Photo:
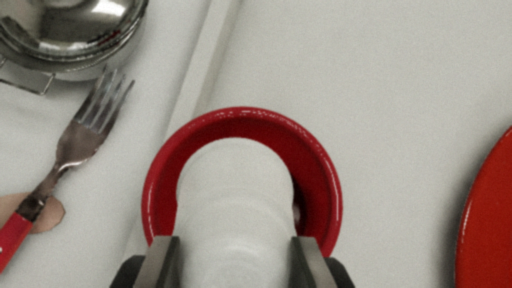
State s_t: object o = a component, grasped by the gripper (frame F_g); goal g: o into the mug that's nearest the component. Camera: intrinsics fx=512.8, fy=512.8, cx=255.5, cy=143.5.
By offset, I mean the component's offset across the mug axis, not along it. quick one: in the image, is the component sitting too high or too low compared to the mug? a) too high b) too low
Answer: a

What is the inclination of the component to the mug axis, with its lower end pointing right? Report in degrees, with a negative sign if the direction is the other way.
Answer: 0

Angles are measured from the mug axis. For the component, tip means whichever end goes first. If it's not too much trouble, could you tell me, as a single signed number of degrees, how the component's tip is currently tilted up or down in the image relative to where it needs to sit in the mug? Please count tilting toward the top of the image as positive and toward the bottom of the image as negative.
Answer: +27°

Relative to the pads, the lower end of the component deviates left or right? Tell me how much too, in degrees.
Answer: 0°
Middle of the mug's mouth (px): (241, 202)
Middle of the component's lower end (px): (235, 193)
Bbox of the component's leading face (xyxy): [177, 137, 292, 245]
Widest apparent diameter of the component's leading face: 116 px
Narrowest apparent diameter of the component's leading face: 108 px
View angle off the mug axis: 4°
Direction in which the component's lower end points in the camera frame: [-0.04, -0.27, 0.96]

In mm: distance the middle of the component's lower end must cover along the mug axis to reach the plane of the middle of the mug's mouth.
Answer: Can't tell exactly from nearly end-on: probably 26 to 50 mm. A look from the side would help.
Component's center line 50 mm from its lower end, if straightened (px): (236, 177)
